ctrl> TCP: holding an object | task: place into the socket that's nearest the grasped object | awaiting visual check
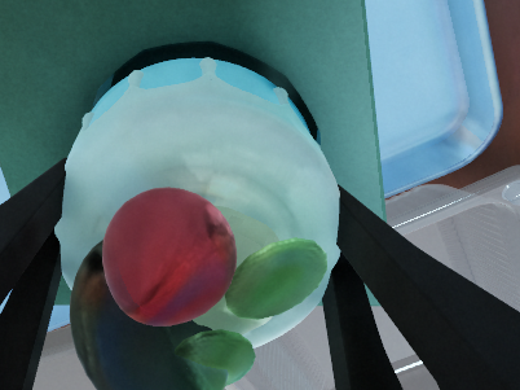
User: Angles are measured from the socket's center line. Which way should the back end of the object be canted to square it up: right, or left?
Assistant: It should be canted left.
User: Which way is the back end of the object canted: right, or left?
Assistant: It's canted right.
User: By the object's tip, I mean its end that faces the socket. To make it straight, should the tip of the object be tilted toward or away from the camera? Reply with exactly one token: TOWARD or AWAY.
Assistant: TOWARD
